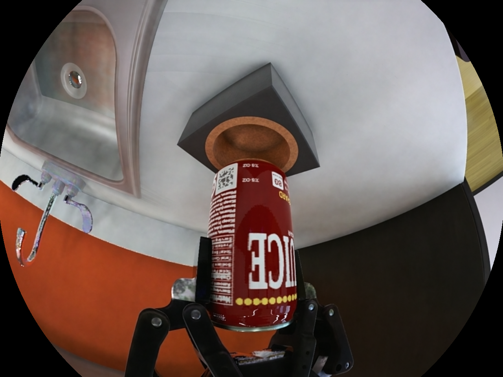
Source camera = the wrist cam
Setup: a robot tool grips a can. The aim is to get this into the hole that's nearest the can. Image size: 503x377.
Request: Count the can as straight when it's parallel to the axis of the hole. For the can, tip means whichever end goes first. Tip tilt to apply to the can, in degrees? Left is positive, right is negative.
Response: -4°
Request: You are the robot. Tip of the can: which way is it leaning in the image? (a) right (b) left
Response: b
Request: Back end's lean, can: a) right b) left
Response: a
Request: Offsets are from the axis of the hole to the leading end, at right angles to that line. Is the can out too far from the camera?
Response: Yes
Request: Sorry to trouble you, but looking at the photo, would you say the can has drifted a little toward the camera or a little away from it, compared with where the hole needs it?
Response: away
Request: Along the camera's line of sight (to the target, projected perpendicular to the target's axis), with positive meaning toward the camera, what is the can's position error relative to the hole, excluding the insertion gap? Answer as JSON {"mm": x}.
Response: {"mm": -17.3}
